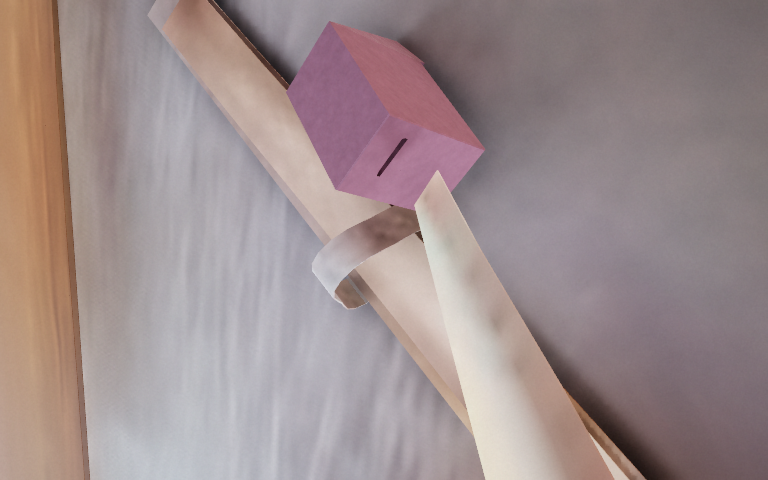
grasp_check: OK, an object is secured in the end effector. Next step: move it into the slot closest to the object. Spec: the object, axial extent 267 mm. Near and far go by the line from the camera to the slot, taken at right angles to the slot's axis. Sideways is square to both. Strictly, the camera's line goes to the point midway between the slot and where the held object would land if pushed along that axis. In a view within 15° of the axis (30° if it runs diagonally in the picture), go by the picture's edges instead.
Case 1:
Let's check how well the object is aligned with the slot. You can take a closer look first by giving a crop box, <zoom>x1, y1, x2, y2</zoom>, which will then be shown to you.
<zoom>290, 80, 530, 320</zoom>
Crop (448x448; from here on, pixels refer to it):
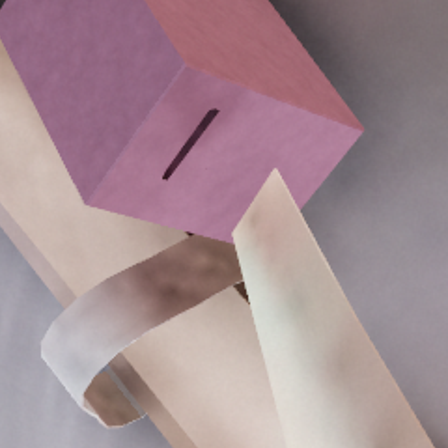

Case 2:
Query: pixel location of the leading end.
(254,201)

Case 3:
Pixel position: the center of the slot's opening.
(188,144)

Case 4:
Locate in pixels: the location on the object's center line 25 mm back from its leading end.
(278,263)

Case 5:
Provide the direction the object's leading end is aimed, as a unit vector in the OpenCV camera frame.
[-0.07, -0.40, 0.91]

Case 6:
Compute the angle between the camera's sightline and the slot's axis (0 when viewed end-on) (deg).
47

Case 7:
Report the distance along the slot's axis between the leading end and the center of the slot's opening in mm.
14.4 mm

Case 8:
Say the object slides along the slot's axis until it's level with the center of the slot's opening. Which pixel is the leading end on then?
(217,142)

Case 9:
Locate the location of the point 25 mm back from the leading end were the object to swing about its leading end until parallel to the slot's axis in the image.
(327,317)

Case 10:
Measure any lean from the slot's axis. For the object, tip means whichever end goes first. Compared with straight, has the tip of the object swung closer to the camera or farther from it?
farther

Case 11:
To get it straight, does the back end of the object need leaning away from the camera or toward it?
Away from the camera

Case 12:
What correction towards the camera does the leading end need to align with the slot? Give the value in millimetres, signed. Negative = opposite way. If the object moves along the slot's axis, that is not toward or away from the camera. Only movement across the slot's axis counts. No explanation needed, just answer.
+3.1

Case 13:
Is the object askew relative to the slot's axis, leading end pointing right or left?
Right

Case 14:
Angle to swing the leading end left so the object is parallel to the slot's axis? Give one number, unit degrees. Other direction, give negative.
+4
